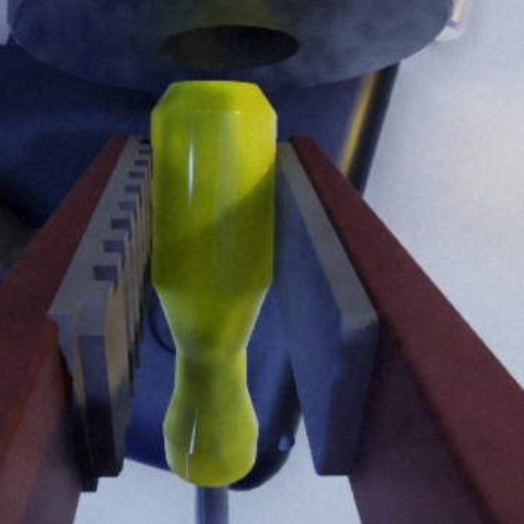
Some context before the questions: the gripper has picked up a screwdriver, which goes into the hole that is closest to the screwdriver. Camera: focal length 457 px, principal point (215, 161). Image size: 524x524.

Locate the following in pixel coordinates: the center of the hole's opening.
(227, 51)

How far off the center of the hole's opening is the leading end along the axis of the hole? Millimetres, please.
4.6 mm

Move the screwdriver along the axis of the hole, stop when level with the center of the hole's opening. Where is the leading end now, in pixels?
(213, 55)

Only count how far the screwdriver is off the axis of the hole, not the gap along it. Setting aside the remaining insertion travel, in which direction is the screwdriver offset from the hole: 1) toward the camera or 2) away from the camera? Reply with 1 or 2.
2

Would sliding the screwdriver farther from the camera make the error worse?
Yes

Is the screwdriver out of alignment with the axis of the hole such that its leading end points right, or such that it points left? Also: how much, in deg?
right, 1°

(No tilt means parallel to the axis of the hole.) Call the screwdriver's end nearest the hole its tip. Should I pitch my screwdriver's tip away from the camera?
Yes.

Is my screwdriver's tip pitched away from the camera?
No.
